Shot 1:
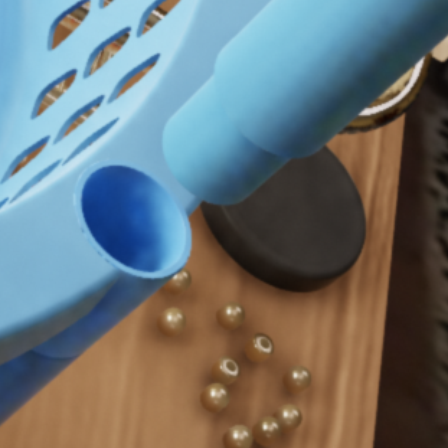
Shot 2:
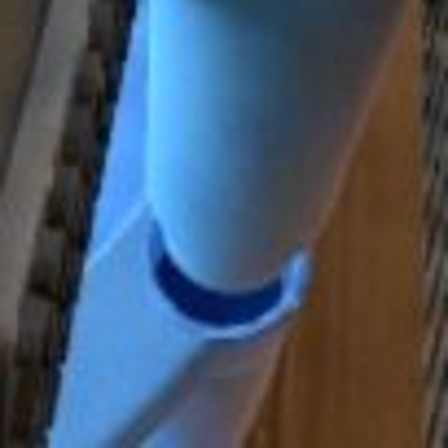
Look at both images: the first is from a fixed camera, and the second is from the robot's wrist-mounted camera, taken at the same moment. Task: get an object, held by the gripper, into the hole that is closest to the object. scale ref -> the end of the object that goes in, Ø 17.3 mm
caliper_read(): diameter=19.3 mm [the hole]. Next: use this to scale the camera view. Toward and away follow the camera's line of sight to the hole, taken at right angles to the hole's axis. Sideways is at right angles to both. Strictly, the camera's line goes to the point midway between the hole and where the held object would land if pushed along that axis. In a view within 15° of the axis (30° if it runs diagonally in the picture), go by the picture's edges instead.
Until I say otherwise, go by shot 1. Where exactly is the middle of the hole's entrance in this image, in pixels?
(134, 218)
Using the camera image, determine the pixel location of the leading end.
(206, 159)
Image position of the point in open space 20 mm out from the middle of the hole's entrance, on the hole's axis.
(199, 156)
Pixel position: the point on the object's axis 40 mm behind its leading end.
(354, 21)
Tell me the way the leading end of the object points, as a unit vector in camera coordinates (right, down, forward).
[-0.57, 0.46, 0.68]
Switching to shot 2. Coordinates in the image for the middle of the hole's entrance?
(225, 250)
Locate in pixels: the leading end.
(233, 220)
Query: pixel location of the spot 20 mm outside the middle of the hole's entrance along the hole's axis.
(233, 209)
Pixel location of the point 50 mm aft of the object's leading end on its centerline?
(259, 82)
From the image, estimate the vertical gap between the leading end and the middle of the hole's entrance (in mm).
22.3 mm
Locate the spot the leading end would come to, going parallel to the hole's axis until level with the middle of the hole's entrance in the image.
(224, 265)
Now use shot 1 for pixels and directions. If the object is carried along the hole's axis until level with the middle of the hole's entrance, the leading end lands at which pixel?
(133, 228)
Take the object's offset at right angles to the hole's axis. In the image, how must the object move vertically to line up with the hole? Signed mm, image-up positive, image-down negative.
+1.1 mm
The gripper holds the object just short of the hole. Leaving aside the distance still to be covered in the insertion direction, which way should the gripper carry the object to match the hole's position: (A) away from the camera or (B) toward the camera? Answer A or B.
A
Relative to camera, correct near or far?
Far
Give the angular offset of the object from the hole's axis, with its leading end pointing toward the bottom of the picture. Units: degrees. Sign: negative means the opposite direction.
0
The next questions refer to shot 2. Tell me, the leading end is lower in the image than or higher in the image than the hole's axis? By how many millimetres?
lower, 2.0 mm
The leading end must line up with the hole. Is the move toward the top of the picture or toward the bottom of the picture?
up
